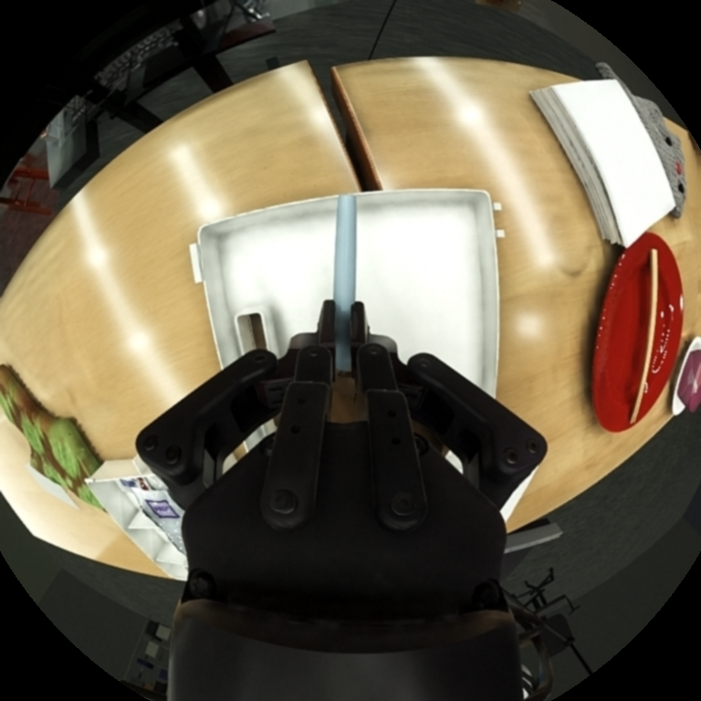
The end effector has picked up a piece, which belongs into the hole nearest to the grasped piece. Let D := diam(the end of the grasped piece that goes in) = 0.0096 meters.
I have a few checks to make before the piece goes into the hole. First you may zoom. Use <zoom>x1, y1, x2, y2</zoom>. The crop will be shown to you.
<zoom>300, 320, 400, 420</zoom>
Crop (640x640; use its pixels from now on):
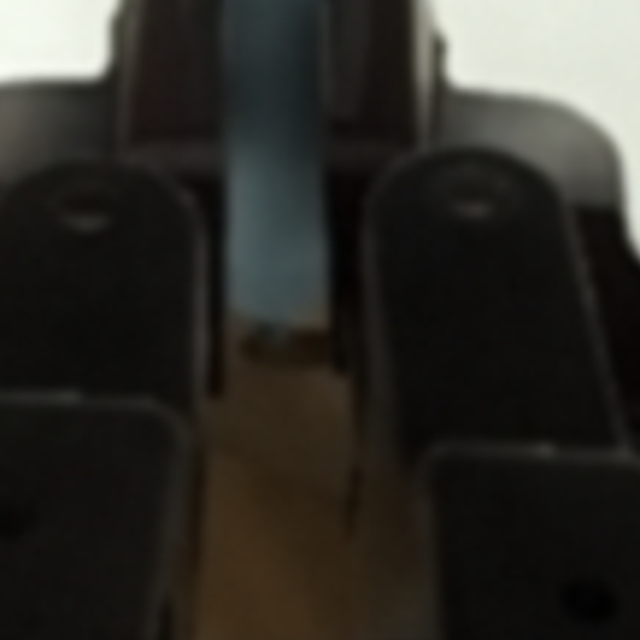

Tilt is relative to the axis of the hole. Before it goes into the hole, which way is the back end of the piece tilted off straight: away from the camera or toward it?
The back end is tilted 21° toward the camera.

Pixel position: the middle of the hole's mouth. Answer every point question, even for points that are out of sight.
(296, 347)

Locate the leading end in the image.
(272, 341)

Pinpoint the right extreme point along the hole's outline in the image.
(355, 347)

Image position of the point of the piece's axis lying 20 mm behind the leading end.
(276, 166)

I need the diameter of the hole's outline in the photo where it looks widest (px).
117

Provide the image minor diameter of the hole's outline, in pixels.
42

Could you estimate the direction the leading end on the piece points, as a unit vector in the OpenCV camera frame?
[-0.04, 0.80, 0.60]

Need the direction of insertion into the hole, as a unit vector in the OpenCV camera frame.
[-0.01, 0.96, 0.28]

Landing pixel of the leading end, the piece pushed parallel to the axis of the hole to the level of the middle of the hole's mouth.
(272, 353)
